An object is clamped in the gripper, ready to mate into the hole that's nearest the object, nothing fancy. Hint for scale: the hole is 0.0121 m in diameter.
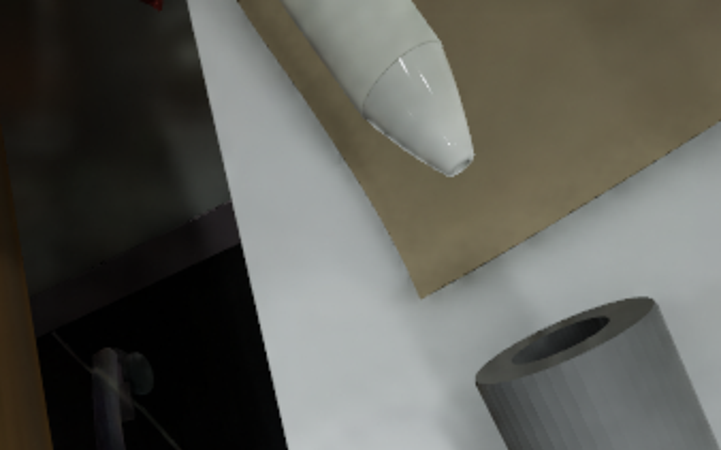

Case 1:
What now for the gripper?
Tilt the object's back end 9.7° right and 10.5° towards the camera, pivoting on its leading end. Shift the object 1.5 mm right and 8.6 mm away from the camera. Then slide it straight in.
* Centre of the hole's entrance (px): (558, 340)
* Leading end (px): (461, 166)
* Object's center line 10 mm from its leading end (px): (407, 91)
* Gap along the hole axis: 23.1 mm
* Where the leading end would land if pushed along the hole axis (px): (553, 361)
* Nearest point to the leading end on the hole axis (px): (476, 164)
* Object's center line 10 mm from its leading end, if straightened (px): (418, 75)
